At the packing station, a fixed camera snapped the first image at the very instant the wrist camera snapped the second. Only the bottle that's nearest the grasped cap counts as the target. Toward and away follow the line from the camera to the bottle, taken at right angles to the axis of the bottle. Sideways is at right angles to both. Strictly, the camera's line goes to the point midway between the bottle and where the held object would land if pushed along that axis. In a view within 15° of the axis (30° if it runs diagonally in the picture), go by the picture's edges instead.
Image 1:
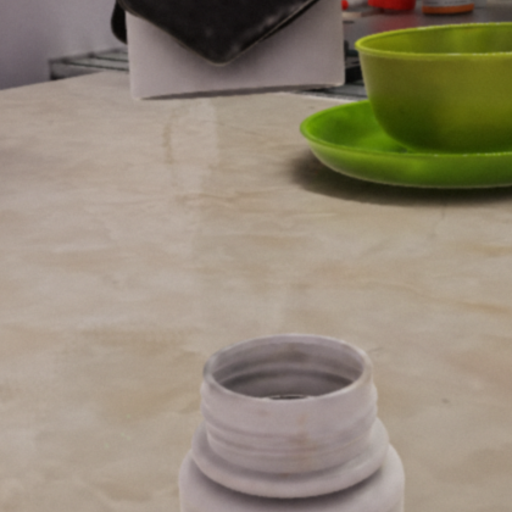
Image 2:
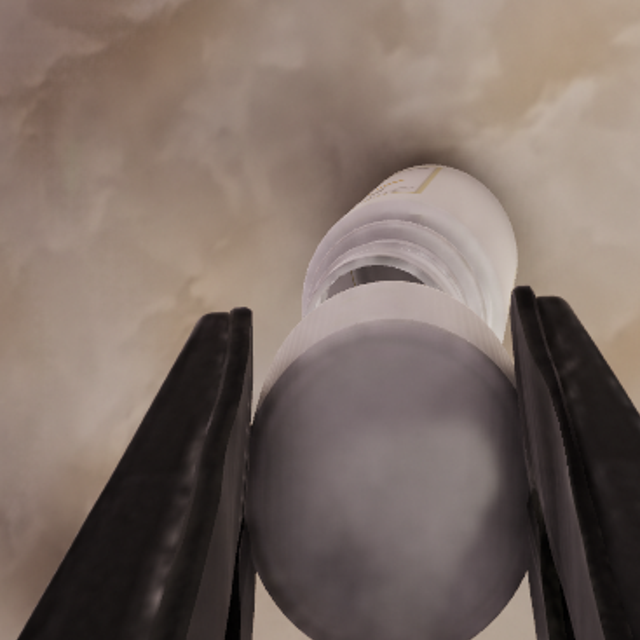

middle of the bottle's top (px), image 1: (287, 364)
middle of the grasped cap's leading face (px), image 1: (237, 92)
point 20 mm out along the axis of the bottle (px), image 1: (283, 229)
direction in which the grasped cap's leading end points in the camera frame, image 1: [0.07, 0.96, 0.27]
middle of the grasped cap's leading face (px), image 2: (391, 426)
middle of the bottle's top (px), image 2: (379, 346)
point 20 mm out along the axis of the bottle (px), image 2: (348, 402)
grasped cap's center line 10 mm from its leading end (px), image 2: (392, 473)
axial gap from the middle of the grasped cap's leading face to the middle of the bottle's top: 37 mm
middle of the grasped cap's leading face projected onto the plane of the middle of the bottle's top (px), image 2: (439, 316)
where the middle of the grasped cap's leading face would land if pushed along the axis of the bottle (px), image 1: (249, 344)
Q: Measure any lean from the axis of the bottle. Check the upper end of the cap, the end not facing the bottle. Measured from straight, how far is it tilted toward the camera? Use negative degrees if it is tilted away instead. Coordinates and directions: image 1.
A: -11°
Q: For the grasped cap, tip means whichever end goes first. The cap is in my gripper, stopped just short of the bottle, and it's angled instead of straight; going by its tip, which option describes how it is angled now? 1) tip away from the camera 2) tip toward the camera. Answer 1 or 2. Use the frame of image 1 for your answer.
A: 2
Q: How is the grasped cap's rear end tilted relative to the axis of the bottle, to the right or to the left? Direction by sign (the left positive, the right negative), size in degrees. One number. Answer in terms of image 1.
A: +1
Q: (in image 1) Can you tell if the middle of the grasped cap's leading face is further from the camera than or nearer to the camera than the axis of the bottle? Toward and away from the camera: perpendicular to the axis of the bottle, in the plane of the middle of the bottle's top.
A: further
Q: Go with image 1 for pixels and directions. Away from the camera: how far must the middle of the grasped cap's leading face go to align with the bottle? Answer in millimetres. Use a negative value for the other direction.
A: -8
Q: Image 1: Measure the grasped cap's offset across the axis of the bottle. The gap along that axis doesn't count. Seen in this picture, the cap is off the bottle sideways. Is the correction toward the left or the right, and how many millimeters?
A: Toward the right, 5 mm
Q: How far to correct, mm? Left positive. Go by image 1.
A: -5 mm
